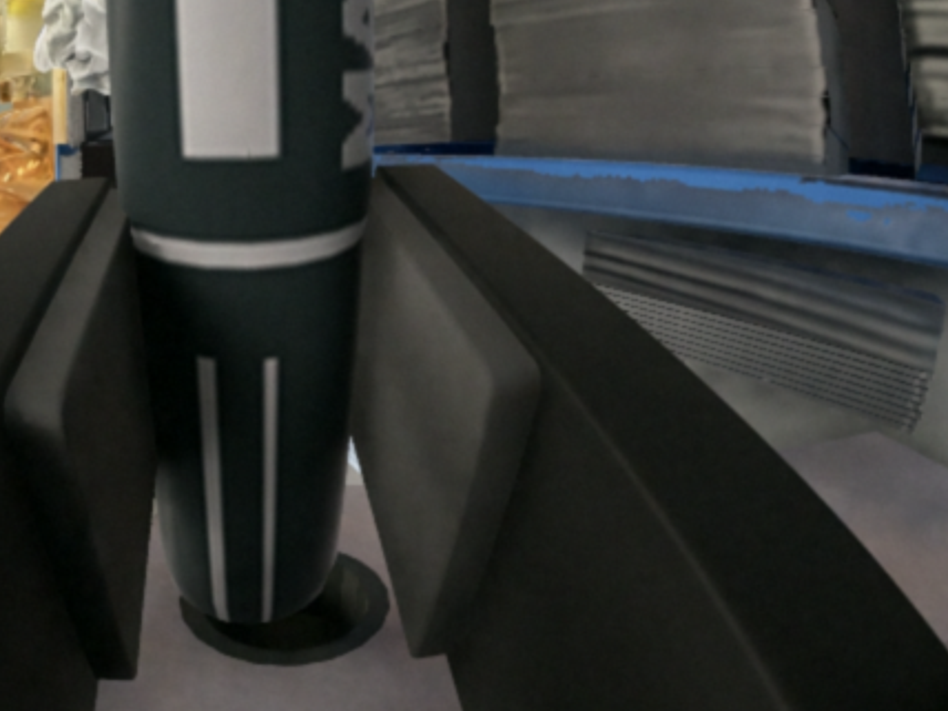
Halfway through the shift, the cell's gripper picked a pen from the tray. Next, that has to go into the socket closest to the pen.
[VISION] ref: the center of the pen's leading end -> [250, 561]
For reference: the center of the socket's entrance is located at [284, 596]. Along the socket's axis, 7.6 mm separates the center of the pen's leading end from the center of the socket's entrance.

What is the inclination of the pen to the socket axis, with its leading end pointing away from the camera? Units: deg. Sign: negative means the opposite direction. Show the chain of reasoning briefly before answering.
If it were straight, the pen would be seen about 56° from end-on
It's seen about 42° from end-on
Its back end leans 56 - 42 = 14° toward the camera, so its leading end points away from the camera
=> +14

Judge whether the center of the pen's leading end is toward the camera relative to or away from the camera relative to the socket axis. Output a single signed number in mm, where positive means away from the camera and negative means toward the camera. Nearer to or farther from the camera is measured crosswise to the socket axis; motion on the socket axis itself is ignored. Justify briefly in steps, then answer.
Leading end at [250, 561], socket at [284, 596]
Gap along the axis ≈ 7.6 mm
Pushed straight in, it lands at [250, 605]
Its miss has a component of 8.7 px toward the camera
Scale that way ≈ 4.2 px/mm
Offset = 8.7 / 4.2 = 2.1 mm
=> -2.1

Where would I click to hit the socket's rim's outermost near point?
[286, 651]

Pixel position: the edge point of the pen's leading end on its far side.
[252, 507]

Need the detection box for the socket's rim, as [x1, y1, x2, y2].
[200, 553, 368, 650]

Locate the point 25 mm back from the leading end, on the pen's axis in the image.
[248, 409]

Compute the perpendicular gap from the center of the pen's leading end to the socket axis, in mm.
5.2
